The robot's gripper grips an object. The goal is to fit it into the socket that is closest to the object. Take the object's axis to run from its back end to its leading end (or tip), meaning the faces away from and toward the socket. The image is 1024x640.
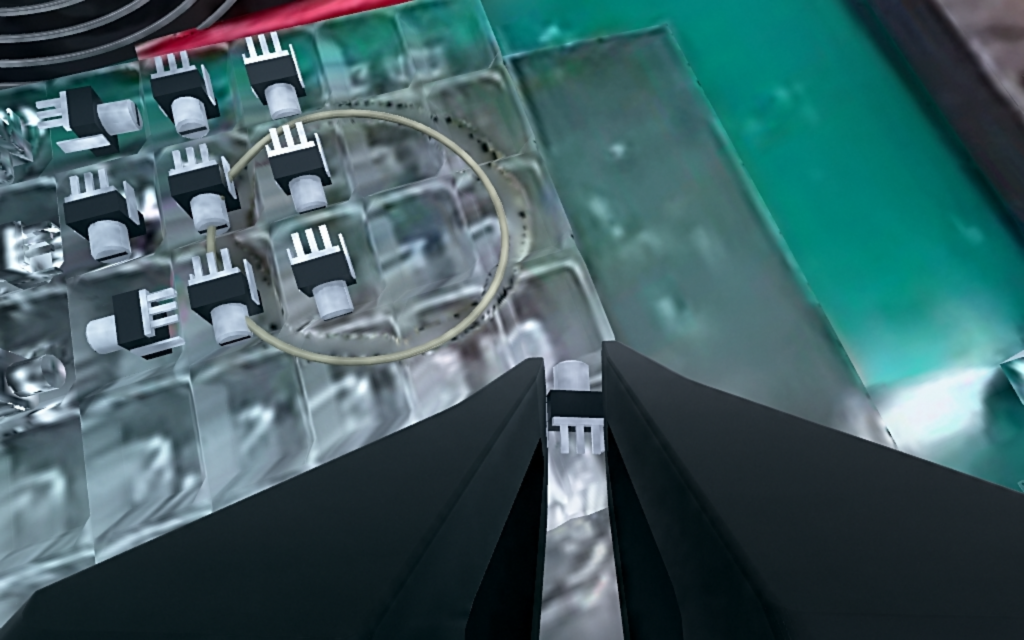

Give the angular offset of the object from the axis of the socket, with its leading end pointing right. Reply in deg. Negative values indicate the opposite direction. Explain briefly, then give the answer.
Leading end at x=567, y=419
10 mm back along its center line: x=579, y=403
If it were straight, that would be at x=575, y=408
The difference has a component of 4.8 px right
At about 6.07 px/mm, that's 4.8 / 6.07 = 0.8 mm
Its back end leans asin(0.8 / 10) = 5° that way, so its leading end points left
Answer: -5
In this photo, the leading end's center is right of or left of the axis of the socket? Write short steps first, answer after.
Leading end at x=567, y=419, socket at x=595, y=432
Gap along the axis ≈ 1.6 mm
Pushed straight in, it lands at x=565, y=420
Its miss has a component of 29.6 px left
Scale that way ≈ 5.48 px/mm
Offset = 29.6 / 5.48 = 5.4 mm
Answer: Left
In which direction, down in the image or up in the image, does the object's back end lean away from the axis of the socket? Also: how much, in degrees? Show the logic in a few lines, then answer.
Leading end at x=567, y=419
10 mm back along its center line: x=579, y=403
If it were straight, that would be at x=575, y=408
The difference has a component of 4.8 px up in the image
At about 6.05 px/mm, that's 4.8 / 6.05 = 0.8 mm
Its back end leans asin(0.8 / 10) = 5° that way, so its leading end points down in the image
Answer: Up, 5°
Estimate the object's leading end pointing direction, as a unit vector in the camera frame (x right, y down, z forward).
[-0.13, 0.41, 0.90]
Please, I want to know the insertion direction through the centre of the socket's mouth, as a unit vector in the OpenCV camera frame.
[-0.05, 0.34, 0.94]
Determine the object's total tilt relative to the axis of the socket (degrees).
6°
